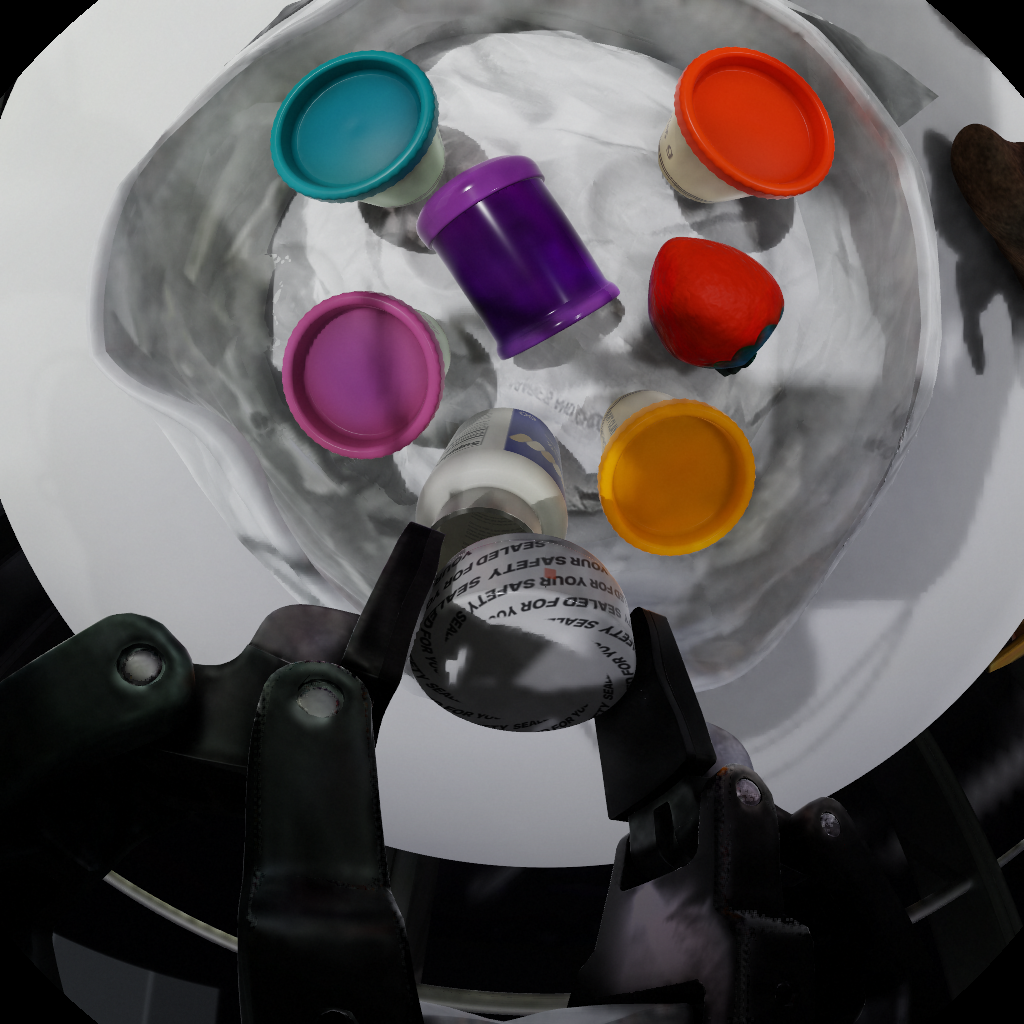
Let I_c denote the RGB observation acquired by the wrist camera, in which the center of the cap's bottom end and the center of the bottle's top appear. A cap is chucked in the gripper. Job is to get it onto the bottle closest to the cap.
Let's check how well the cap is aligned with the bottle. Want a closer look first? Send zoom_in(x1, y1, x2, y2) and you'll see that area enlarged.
zoom_in(330, 380, 700, 750)
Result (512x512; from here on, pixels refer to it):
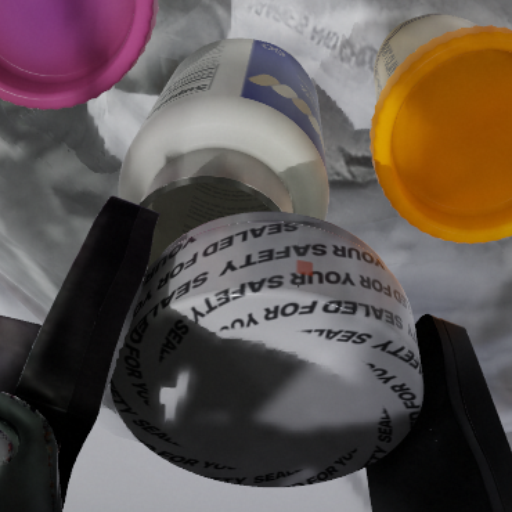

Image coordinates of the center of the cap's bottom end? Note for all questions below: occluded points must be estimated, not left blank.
[270, 315]

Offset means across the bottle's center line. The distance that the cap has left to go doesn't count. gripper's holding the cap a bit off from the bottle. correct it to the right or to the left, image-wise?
to the left

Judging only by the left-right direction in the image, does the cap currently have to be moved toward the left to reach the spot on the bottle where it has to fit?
Yes

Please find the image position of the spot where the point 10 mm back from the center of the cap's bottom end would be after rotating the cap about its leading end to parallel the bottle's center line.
[268, 362]

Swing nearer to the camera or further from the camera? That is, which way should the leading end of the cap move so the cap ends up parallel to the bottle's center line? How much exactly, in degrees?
5° further

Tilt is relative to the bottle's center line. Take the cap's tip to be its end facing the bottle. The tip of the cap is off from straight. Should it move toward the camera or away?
away

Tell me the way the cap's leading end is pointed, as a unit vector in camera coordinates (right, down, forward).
[0.06, -0.52, 0.85]

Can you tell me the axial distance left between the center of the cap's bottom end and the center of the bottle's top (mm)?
26

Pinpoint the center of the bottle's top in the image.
[210, 255]

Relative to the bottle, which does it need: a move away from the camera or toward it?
away

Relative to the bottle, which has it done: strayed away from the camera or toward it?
toward

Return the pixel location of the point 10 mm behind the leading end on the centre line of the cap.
[267, 366]

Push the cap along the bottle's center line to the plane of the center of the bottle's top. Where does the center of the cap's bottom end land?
[275, 223]
